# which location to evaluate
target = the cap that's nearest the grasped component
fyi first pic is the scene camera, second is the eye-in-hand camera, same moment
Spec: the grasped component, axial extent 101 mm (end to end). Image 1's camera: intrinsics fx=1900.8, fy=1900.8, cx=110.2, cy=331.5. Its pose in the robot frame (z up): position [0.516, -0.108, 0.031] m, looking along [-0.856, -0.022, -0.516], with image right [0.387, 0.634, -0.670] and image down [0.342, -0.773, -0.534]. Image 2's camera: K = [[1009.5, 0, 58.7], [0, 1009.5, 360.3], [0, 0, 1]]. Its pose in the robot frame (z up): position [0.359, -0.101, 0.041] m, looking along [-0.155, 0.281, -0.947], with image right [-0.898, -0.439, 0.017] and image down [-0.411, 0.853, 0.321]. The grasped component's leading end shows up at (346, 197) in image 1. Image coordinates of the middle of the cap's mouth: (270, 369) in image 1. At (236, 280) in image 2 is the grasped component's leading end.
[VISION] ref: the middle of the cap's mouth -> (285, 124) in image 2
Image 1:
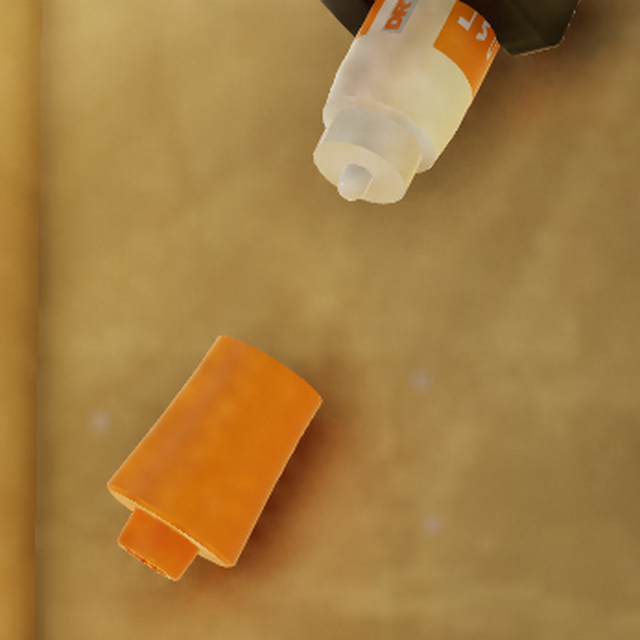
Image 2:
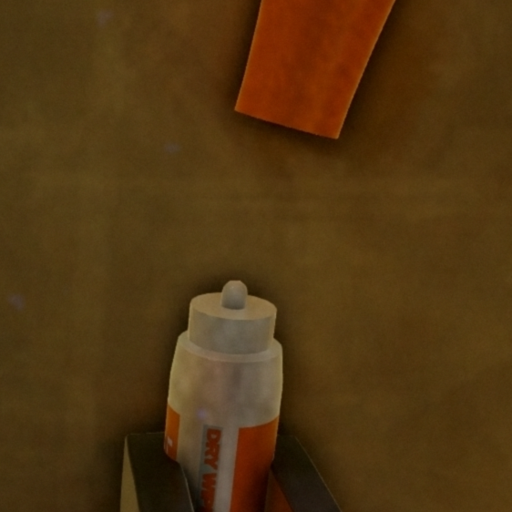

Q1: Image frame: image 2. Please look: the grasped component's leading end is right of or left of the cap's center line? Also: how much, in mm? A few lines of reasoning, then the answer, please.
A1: Leading end at (236, 280), cap at (285, 124)
Gap along the axis ≈ 23.1 mm
Pushed straight in, it lands at (286, 125)
Its miss has a component of 1.0 px right
Scale that way ≈ 7.07 px/mm
Offset = 1.0 / 7.07 = 0.1 mm
Answer: right, 0.1 mm
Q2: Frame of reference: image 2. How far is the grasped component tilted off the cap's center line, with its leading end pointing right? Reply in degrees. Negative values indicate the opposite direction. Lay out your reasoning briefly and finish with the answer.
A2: Leading end at (236, 280)
30 mm back along its center line: (217, 461)
If it were straight, that would be at (177, 460)
The difference has a component of 38.1 px right
At about 6.42 px/mm, that's 38.1 / 6.42 = 5.9 mm
Its back end leans asin(5.9 / 30) = 11° that way, so its leading end points left
Answer: -11
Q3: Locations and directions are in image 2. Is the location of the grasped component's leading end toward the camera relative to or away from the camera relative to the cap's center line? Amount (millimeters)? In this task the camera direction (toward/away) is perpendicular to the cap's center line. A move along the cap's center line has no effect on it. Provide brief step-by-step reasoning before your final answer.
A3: Image 2: leading end at (236, 280), cap at (285, 124)
Image 1: leading end at (346, 197), cap at (270, 369)
Let g be the gap along the axis, d the offset away from image 2's camera, and s the offset to the right in image 2
s ≈ 0.1 mm
In image 2 it looks 23.3 mm out along the axis: 1.0 g - 0.04 d = 23.3
In image 1 it looks -3.7 mm across the axis (right is positive): 0.64 d - 0.77 s = -3.7
Solving: g = 23.1 mm, d = -5.7 mm
Answer: toward, 5.7 mm
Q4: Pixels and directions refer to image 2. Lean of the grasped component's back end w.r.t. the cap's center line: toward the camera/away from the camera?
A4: away
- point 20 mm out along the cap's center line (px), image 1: (353, 240)
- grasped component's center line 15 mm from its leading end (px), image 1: (394, 105)
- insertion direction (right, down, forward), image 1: [-0.55, 0.82, -0.15]
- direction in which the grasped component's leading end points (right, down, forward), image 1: [-0.46, 0.81, -0.36]
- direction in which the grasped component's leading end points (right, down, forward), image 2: [0.03, -0.93, -0.38]
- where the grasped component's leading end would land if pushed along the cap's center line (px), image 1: (248, 348)
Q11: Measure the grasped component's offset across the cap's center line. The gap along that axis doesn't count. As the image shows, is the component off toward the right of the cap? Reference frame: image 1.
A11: No
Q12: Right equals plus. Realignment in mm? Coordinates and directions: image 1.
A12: 3.7 mm
